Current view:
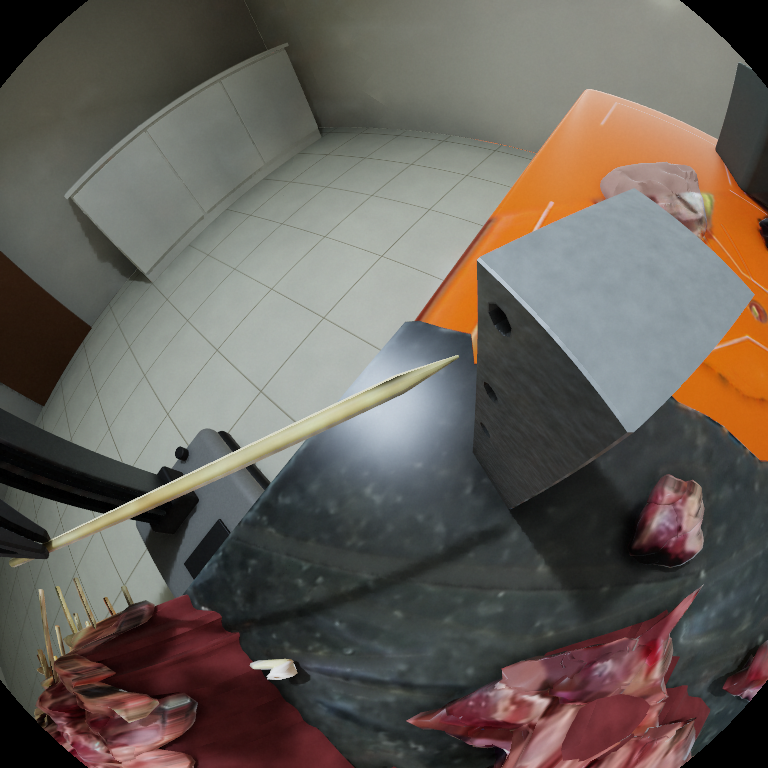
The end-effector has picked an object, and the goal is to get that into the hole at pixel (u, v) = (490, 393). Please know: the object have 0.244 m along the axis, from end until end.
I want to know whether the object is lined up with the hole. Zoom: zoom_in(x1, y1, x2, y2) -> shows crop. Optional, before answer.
zoom_in(350, 260, 540, 450)
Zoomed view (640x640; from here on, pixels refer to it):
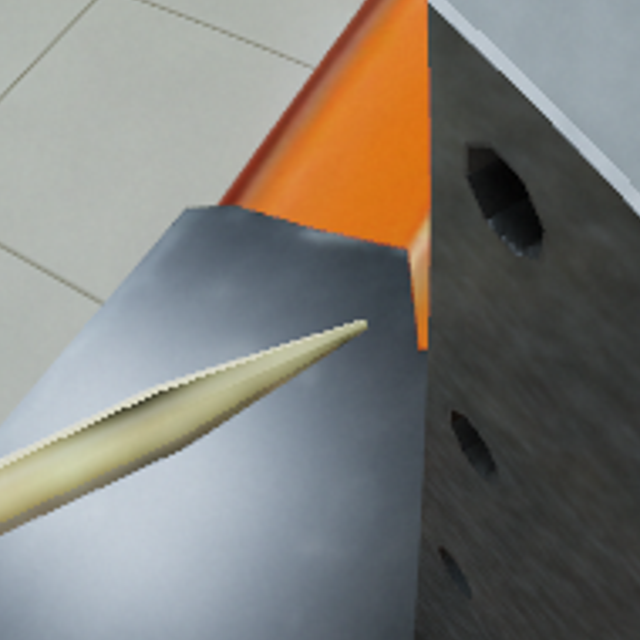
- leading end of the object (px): (365, 324)
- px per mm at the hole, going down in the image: 14.4
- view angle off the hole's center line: 74°
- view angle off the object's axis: 76°
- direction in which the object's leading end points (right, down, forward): [0.90, -0.43, 0.01]
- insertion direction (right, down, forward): [0.87, -0.50, 0.01]
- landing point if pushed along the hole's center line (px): (377, 317)
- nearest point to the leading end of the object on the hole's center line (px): (462, 456)

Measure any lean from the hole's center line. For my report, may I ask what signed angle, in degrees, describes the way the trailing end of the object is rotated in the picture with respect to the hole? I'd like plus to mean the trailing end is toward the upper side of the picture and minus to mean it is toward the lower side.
+4°

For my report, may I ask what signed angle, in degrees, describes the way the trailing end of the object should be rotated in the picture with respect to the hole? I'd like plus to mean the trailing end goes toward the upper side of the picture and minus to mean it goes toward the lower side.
-4°

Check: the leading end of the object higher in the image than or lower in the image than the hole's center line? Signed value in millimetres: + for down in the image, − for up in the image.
-11.6

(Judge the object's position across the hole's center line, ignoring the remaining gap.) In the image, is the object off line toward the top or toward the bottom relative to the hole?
Toward the top

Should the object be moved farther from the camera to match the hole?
No
